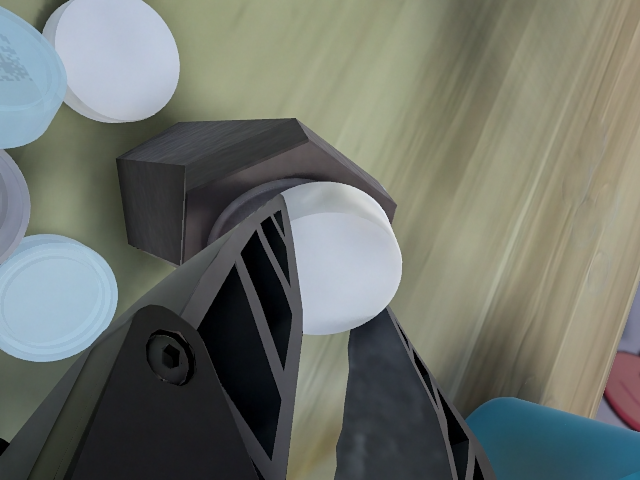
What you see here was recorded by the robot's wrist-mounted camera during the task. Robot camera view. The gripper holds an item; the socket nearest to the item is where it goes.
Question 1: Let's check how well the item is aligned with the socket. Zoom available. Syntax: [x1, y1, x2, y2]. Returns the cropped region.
[130, 30, 480, 380]
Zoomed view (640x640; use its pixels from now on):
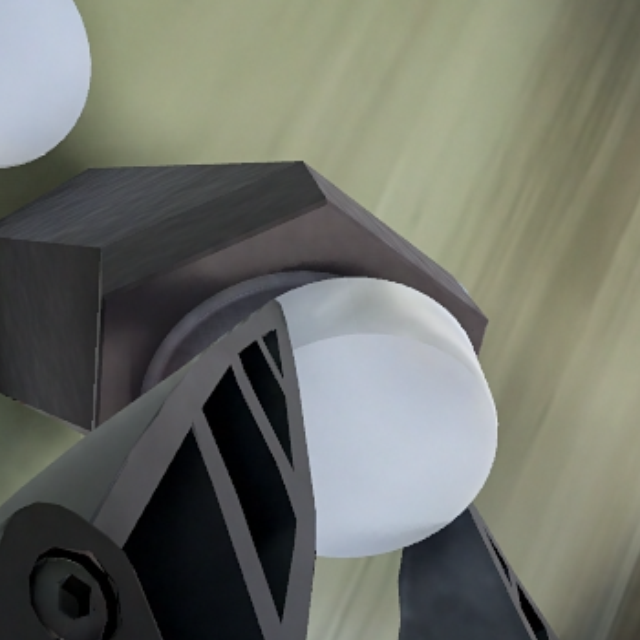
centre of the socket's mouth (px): [291, 408]
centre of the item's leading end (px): [347, 394]
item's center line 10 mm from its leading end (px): [356, 444]
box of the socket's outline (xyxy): [151, 282, 422, 517]
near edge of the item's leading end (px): [305, 283]
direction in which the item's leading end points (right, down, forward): [-0.10, -0.56, 0.82]
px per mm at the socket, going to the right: 7.9
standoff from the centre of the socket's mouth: 0.45 cm
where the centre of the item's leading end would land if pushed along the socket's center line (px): [338, 376]
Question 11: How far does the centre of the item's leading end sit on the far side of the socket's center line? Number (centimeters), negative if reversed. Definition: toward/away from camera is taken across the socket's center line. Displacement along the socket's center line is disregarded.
-0.20
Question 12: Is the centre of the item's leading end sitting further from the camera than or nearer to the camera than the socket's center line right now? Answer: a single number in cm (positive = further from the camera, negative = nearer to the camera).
-0.20
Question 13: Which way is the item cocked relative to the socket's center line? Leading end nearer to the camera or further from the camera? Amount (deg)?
0 degrees
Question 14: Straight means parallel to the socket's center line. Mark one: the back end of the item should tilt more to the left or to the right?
right
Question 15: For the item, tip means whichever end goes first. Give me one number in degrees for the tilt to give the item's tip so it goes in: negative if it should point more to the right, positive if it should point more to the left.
+8°
